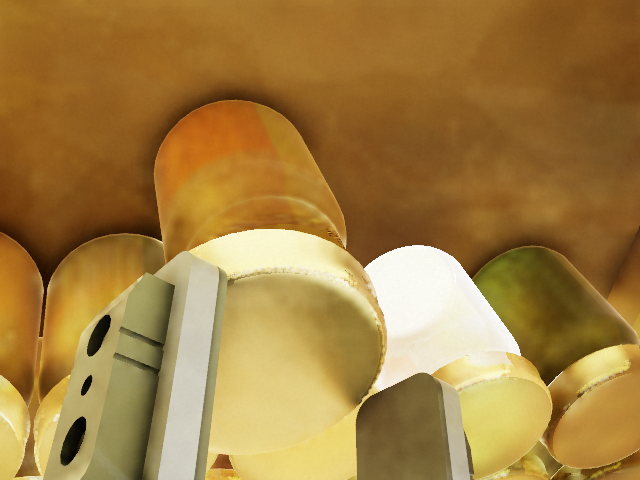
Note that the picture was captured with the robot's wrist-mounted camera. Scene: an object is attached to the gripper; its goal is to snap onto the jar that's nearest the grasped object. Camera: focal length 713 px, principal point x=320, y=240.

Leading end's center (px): x=257, y=333
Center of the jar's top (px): x=274, y=297
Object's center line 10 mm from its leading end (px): x=265, y=367
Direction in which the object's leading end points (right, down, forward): [-0.24, -0.54, 0.81]
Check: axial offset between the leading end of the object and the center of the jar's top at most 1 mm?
No
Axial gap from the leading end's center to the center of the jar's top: 30 mm
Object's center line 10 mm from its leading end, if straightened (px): x=266, y=367
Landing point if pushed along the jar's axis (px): x=233, y=251
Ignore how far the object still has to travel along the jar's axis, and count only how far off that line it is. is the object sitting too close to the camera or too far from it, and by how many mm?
too close to the camera, 17 mm
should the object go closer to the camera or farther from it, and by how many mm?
farther from the camera, 17 mm
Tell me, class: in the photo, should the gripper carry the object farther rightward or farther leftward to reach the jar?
It should carry it farther rightward.
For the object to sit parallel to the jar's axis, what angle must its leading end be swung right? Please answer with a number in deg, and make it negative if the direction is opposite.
-1
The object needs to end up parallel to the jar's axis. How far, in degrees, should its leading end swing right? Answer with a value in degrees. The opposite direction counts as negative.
-1
